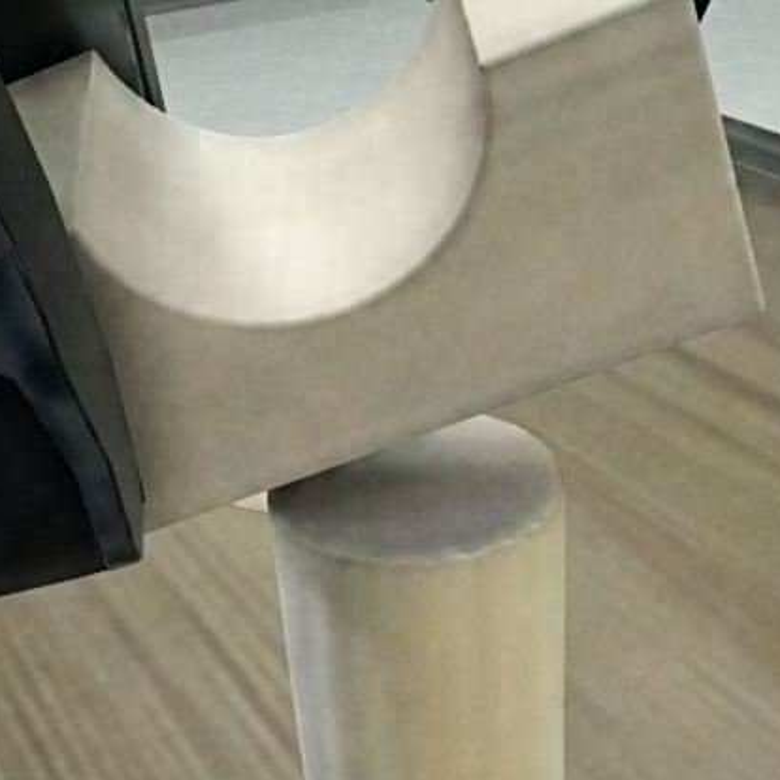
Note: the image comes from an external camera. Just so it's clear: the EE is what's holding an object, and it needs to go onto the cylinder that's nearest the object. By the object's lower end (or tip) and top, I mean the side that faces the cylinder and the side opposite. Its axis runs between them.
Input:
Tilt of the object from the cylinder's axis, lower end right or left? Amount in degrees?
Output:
right, 17°
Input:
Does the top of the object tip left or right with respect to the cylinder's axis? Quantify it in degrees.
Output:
left, 17°
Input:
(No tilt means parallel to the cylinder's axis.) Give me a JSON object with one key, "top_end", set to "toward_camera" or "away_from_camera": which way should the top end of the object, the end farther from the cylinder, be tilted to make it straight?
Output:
{"top_end": "away_from_camera"}
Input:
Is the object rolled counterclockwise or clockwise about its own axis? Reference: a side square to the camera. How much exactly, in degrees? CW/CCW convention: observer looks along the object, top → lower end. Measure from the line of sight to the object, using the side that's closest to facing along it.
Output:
clockwise, 10°
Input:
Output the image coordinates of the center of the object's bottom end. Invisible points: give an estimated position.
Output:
(400, 336)
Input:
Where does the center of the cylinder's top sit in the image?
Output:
(414, 473)
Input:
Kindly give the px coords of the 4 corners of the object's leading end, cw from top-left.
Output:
(107, 355), (684, 134), (768, 313), (93, 554)
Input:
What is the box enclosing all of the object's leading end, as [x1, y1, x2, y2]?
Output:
[93, 134, 768, 554]
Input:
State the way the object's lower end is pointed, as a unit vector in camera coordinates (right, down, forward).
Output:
[0.32, 0.60, 0.73]
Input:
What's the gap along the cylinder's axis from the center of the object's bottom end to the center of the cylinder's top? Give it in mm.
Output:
14.9 mm
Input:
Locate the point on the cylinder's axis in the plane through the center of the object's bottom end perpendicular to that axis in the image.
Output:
(402, 333)
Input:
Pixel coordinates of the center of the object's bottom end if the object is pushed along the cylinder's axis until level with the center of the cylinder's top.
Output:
(411, 476)
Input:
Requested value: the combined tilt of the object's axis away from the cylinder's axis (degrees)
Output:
22°
